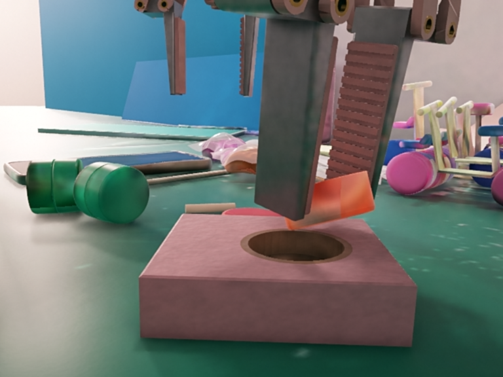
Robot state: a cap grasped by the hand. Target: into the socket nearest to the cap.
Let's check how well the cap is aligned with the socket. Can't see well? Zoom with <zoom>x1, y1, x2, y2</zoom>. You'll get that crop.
<zoom>230, 70, 490, 330</zoom>
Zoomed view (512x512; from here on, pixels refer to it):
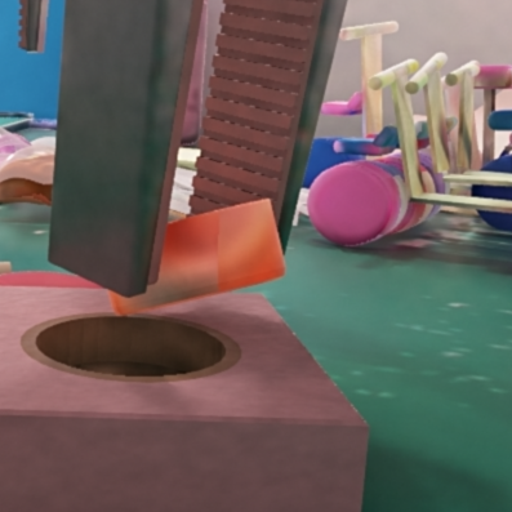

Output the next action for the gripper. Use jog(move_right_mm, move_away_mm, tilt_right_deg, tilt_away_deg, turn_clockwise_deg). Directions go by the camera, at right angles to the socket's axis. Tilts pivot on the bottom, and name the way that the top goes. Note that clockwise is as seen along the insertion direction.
jog(-12.3, -8.1, 17, -15, 0)
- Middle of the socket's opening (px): (129, 343)
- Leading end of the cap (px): (200, 297)
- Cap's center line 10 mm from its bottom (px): (186, 244)
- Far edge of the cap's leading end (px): (203, 295)
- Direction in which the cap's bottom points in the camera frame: [0.23, 0.97, -0.09]
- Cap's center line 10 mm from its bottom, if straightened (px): (203, 244)
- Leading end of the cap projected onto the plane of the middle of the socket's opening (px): (197, 334)
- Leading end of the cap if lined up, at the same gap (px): (130, 304)
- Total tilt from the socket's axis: 22.1°
